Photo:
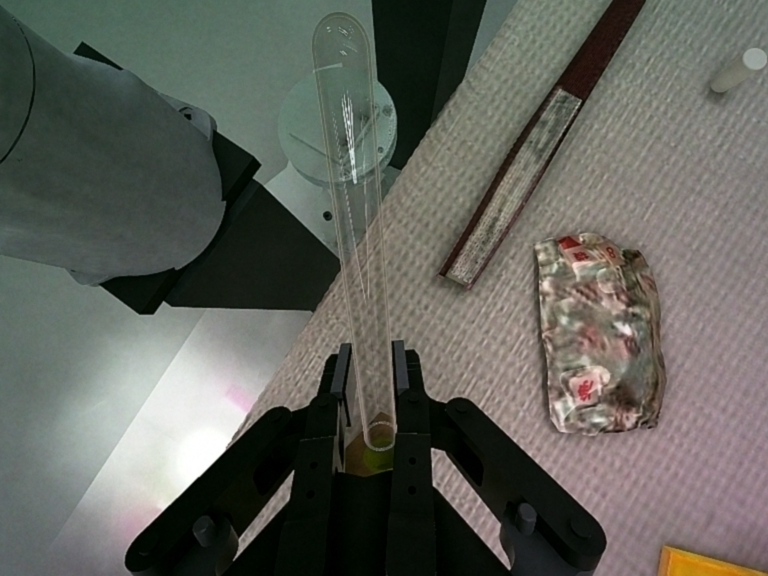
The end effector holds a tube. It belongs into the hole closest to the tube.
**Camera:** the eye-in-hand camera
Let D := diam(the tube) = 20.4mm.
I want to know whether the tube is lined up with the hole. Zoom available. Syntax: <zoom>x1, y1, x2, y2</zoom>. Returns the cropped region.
<zoom>270, 300, 460, 490</zoom>
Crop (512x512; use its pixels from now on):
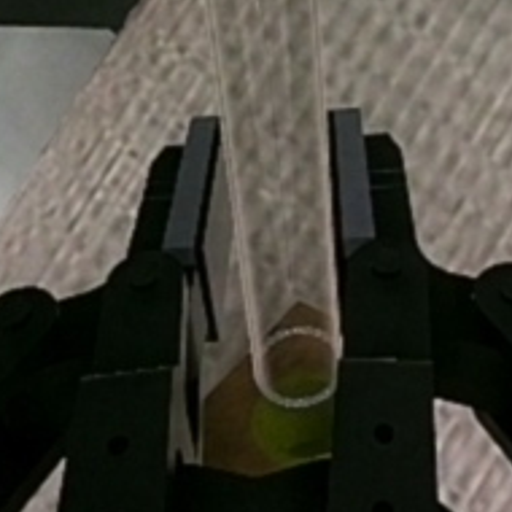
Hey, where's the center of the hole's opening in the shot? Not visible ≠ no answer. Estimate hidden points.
(308, 417)
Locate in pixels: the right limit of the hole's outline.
(353, 410)
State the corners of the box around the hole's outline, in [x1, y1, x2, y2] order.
[262, 379, 353, 458]
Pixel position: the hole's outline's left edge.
(262, 423)
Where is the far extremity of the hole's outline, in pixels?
(304, 380)
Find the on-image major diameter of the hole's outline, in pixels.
91 px
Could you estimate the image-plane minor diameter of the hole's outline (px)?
78 px
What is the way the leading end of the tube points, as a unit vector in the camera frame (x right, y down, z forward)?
[0.07, 0.89, 0.45]
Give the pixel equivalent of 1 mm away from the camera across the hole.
3.7
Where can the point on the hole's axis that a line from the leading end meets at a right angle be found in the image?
(302, 359)
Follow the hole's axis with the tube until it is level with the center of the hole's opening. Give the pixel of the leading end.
(305, 424)
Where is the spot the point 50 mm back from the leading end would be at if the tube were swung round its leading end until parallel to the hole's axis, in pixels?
(279, 182)
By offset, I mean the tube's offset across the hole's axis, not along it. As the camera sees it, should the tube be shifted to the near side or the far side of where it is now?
the far side
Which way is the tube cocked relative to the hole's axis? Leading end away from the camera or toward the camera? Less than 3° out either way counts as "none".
away
